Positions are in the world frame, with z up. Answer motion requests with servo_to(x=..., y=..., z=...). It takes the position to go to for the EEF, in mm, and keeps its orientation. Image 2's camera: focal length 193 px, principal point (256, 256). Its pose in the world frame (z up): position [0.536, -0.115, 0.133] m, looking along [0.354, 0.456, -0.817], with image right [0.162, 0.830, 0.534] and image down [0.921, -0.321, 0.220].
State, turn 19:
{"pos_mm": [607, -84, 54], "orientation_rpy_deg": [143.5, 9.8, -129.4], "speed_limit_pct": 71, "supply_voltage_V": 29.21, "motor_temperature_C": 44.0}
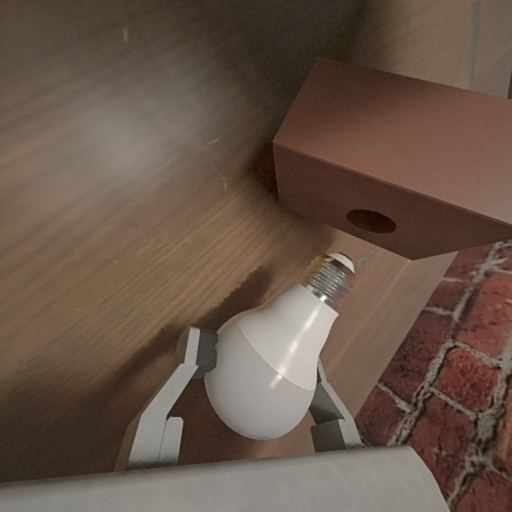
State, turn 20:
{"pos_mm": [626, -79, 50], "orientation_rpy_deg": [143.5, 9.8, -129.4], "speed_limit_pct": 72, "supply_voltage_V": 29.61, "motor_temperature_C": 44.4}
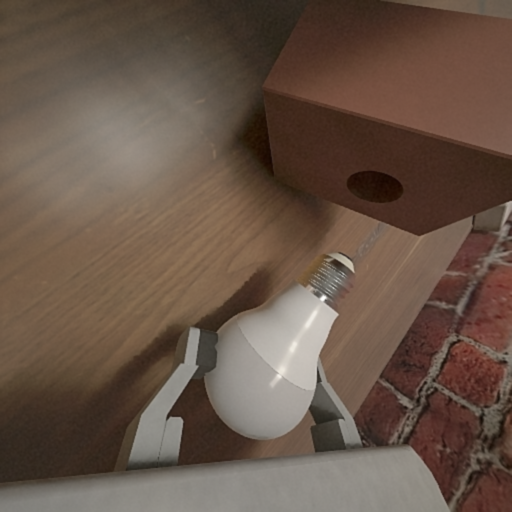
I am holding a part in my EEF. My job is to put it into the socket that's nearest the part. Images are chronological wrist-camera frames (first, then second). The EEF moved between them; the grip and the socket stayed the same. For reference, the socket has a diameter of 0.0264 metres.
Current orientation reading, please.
[143.5, 9.8, -129.4]
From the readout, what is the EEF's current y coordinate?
-79
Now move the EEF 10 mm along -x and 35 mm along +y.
servo_to(x=616, y=-44, z=50)
